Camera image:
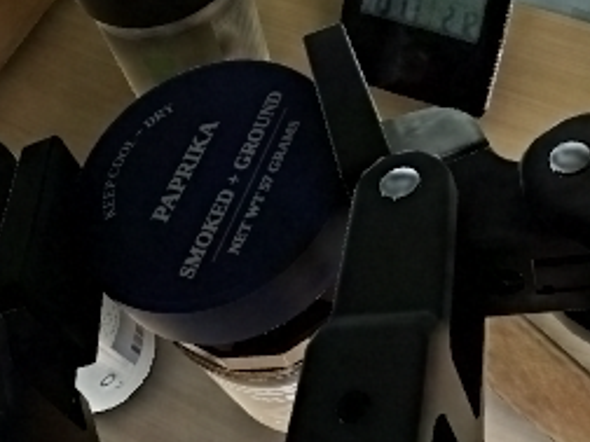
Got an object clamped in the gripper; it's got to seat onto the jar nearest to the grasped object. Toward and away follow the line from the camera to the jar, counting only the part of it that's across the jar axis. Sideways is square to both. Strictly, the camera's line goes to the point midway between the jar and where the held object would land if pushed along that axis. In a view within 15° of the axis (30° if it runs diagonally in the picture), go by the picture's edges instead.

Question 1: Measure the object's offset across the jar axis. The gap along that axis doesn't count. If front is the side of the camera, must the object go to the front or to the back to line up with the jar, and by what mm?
To the front, 2 mm.

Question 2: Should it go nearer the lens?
Yes

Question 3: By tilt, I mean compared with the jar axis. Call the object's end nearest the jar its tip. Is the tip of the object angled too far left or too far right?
Too far right

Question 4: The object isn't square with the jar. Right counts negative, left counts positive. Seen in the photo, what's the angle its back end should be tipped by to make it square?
-7°

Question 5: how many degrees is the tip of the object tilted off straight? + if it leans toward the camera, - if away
+11°
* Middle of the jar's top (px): [249, 248]
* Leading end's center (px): [228, 213]
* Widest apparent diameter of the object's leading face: 282 px
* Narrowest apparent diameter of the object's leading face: 221 px
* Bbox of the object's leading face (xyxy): [104, 100, 366, 345]
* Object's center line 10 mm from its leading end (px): [205, 183]
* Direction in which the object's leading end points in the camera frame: [0.37, 0.64, 0.68]
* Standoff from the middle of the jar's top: 13 mm
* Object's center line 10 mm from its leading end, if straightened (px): [216, 188]
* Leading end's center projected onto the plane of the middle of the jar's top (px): [242, 241]
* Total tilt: 13°
